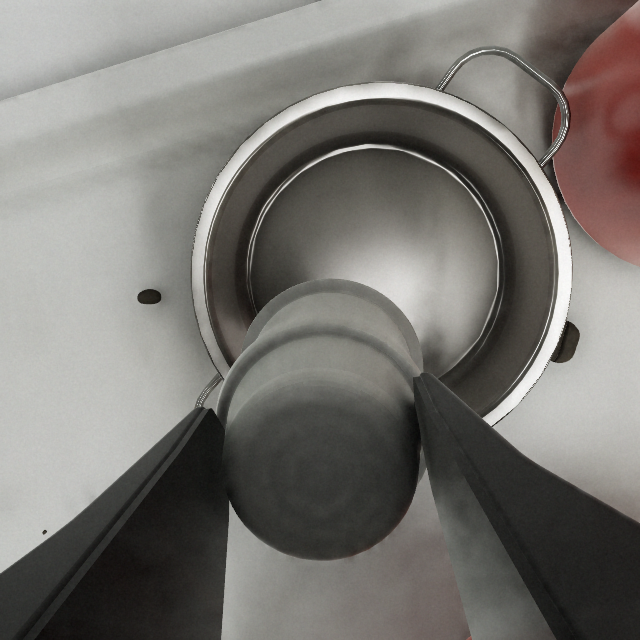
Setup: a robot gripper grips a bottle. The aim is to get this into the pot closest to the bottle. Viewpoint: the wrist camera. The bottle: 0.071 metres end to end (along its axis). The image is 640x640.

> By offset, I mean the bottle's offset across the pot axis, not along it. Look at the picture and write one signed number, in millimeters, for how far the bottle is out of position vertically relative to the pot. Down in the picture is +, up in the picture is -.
+23 mm
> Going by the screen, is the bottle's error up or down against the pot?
The error is down on the screen.
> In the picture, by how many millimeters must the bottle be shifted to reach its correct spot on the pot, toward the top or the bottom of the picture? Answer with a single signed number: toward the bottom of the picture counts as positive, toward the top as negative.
-23 mm
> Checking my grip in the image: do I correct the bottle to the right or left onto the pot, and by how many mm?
Right, 12 mm
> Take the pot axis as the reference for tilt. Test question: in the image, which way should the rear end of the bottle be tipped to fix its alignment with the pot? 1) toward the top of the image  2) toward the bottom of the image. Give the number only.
1
